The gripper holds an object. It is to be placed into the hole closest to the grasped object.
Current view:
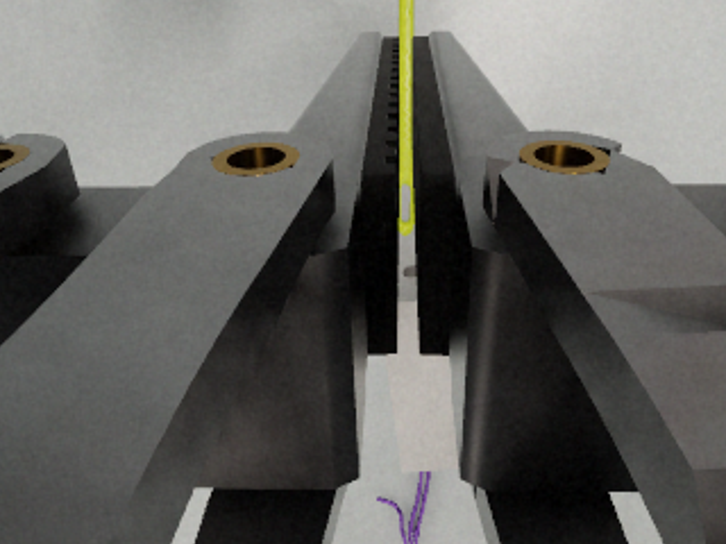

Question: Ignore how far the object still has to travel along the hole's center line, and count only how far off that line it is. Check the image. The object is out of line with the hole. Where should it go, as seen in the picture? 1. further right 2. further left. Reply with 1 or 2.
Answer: 1

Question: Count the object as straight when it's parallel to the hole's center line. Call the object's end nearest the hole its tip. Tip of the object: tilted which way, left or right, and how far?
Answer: 6° to the left

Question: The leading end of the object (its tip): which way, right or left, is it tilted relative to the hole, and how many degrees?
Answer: Left, 6°

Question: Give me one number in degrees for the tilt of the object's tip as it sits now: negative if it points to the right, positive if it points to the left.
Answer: +6°

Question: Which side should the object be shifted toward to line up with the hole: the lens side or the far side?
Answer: the lens side

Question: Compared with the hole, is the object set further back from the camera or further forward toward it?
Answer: Further back

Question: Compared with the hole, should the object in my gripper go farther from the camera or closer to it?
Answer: It should go closer to the camera.
